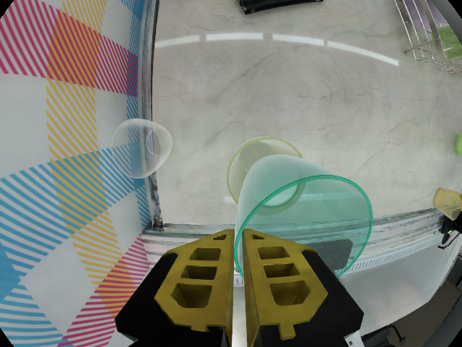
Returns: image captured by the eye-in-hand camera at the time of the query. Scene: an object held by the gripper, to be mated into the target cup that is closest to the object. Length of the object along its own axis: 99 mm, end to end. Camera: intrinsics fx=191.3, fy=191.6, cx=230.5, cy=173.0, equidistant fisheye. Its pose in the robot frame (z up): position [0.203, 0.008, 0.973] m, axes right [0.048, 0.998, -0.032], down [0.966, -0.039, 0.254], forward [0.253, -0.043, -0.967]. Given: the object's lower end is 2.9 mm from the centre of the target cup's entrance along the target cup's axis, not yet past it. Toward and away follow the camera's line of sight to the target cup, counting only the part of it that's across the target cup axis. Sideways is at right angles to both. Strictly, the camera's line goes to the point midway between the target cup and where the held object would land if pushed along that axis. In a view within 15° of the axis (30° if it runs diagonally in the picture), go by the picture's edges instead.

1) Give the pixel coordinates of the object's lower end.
[273, 181]
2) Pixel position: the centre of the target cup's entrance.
[268, 179]
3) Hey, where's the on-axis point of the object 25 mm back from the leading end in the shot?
[279, 191]
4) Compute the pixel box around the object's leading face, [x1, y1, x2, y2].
[246, 154, 299, 206]
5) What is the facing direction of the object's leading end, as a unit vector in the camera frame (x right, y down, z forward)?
[0.01, -0.30, 0.95]
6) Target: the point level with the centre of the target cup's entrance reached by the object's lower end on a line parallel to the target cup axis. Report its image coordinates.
[272, 180]
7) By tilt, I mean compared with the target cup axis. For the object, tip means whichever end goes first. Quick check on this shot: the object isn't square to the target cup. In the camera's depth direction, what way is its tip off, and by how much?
Toward the camera, 3°
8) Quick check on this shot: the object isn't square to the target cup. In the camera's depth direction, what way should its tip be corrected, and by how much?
Away from the camera, 3°
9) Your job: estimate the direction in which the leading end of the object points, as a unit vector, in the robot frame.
[-0.05, -0.02, -1.00]
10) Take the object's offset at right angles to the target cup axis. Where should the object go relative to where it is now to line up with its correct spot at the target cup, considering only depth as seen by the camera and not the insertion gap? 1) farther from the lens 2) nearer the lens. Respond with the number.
2
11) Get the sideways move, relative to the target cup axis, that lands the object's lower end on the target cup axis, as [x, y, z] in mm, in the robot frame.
[-1.7, -4.6, 0.0]
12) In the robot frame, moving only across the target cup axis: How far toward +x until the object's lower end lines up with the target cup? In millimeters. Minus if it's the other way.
-1.7
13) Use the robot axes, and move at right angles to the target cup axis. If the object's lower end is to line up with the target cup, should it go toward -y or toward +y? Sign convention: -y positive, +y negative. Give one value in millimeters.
4.6
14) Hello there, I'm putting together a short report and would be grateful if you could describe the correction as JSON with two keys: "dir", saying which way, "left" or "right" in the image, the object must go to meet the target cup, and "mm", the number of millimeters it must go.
{"dir": "left", "mm": 3.2}
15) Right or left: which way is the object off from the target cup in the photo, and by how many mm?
Right, 3.2 mm
